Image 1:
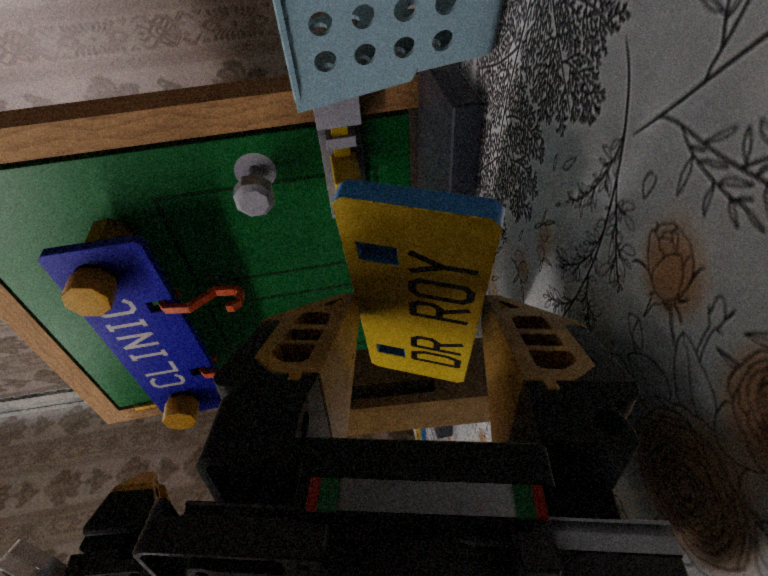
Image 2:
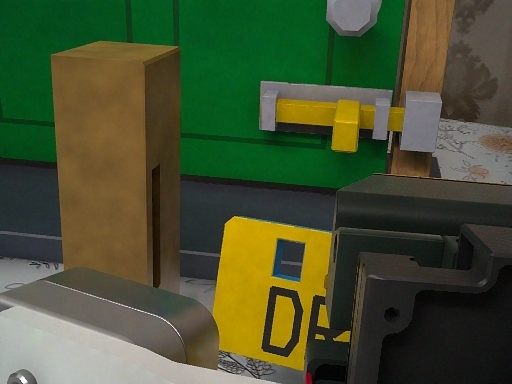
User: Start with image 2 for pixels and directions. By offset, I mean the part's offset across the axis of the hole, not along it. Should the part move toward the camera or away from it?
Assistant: toward
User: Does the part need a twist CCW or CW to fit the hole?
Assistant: It needs a 19° twist CCW.
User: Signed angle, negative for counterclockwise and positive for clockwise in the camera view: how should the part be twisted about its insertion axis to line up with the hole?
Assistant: -19°
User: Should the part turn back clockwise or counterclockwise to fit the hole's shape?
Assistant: counterclockwise
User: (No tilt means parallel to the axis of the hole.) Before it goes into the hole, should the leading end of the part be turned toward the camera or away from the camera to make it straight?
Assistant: toward
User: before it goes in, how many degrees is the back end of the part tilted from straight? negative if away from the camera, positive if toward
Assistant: +11°
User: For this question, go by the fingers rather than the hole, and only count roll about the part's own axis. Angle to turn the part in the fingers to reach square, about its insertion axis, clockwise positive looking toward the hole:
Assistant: -11°
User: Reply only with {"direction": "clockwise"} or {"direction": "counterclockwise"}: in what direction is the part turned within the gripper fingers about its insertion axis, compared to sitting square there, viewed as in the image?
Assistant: {"direction": "clockwise"}
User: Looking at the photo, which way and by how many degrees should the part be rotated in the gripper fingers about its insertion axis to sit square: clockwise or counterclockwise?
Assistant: counterclockwise, 11°
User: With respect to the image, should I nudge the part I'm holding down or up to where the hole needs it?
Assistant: up
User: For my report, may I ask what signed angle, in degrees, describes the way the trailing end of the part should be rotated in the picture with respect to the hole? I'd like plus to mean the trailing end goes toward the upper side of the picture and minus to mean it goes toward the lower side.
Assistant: +4°
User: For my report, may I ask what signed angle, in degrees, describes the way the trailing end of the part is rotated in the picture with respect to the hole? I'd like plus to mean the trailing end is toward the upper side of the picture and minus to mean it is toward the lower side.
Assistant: -4°
